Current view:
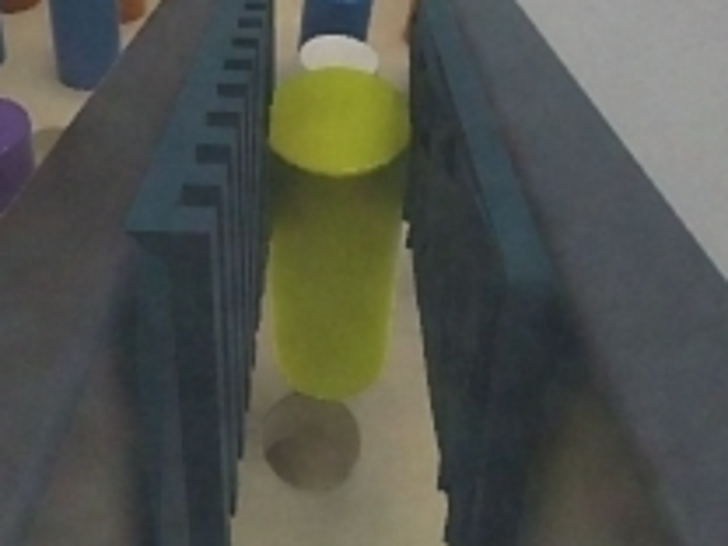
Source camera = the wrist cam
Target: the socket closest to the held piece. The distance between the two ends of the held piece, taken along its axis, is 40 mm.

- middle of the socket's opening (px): (310, 437)
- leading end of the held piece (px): (330, 345)
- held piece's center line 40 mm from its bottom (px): (337, 117)
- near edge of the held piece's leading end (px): (320, 401)
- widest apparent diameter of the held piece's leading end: 115 px
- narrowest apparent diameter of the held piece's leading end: 106 px
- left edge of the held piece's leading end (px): (274, 335)
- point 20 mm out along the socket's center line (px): (326, 352)
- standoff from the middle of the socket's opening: 21.4 mm
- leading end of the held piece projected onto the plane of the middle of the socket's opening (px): (313, 436)
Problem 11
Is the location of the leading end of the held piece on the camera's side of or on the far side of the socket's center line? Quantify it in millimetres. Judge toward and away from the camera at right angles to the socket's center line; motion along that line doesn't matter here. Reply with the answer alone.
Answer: far side, 0.2 mm
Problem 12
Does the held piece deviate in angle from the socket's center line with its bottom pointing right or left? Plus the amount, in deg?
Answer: right, 5 degrees
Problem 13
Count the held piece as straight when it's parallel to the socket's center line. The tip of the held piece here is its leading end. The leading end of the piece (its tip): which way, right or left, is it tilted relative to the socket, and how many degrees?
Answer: Right, 5°
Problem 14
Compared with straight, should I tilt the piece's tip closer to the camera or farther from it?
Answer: Closer to the camera.
